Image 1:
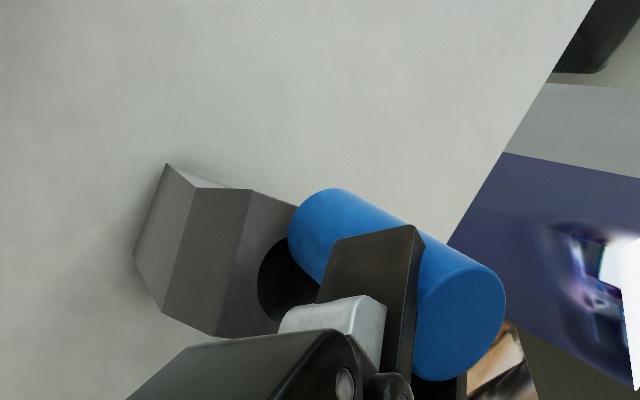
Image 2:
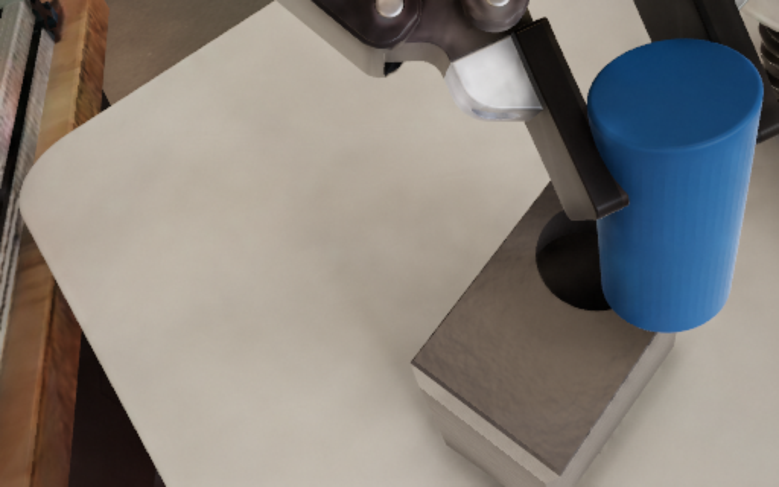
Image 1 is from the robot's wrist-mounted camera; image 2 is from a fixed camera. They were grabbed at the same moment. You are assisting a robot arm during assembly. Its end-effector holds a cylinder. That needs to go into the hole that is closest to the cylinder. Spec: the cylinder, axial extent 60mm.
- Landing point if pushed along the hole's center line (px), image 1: [308, 228]
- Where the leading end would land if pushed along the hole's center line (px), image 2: [654, 293]
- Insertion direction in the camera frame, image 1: [-0.66, -0.03, 0.75]
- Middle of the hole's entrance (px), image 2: [594, 254]
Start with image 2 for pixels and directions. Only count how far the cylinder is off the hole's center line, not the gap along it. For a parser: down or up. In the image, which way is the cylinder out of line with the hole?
down
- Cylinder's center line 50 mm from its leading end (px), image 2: [670, 132]
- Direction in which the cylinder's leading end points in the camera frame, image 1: [-0.47, -0.30, 0.83]
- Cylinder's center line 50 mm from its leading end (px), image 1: [430, 304]
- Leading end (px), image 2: [664, 281]
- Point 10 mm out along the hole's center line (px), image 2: [600, 240]
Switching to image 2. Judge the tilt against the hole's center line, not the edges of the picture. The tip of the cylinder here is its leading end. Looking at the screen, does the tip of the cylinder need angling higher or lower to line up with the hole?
Higher
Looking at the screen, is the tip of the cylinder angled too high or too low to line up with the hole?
Too low
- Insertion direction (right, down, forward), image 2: [0.11, 0.37, 0.92]
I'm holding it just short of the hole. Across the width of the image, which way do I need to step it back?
To the left.
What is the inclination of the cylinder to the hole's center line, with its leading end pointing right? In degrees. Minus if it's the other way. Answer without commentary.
10
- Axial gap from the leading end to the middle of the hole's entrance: 9.6 mm
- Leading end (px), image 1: [328, 230]
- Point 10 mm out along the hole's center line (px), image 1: [315, 285]
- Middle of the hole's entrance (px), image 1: [295, 280]
